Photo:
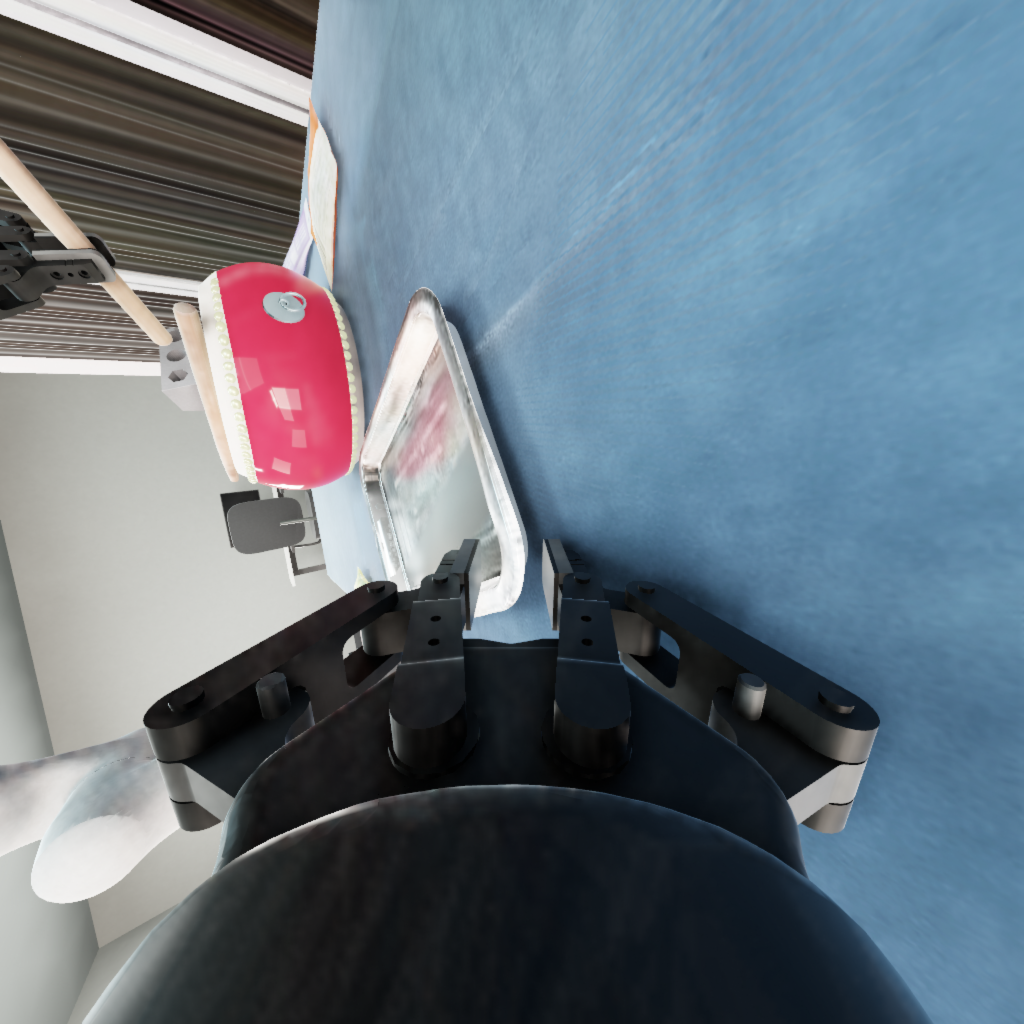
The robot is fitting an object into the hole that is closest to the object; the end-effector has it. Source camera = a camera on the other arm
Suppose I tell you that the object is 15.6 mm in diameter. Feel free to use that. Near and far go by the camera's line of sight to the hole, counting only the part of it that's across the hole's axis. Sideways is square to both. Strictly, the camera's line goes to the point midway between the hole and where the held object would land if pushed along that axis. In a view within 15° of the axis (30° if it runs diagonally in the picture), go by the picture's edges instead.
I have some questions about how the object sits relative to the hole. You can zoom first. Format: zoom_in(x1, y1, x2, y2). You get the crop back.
zoom_in(120, 300, 220, 400)
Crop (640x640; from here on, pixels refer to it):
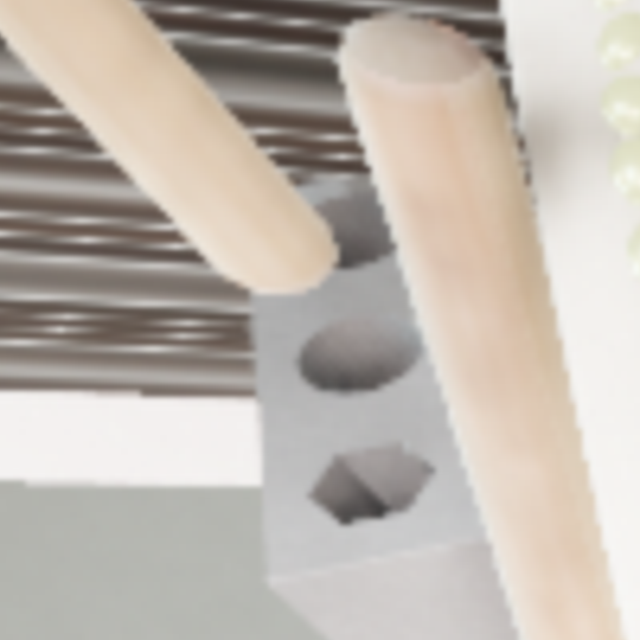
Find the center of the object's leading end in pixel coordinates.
[297, 274]
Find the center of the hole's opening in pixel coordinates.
[360, 353]
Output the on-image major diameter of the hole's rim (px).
128
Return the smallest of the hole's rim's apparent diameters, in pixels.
76
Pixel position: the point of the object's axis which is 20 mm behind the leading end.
[194, 159]
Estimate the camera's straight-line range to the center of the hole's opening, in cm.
53.1 cm
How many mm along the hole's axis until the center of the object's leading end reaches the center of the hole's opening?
12.8 mm
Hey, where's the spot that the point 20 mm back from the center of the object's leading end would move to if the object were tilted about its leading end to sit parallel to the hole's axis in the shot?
[194, 160]
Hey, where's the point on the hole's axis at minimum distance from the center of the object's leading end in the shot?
[300, 286]
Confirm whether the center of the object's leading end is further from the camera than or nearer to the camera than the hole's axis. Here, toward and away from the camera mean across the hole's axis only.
Further
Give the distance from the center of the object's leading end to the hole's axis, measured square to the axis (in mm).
2.8
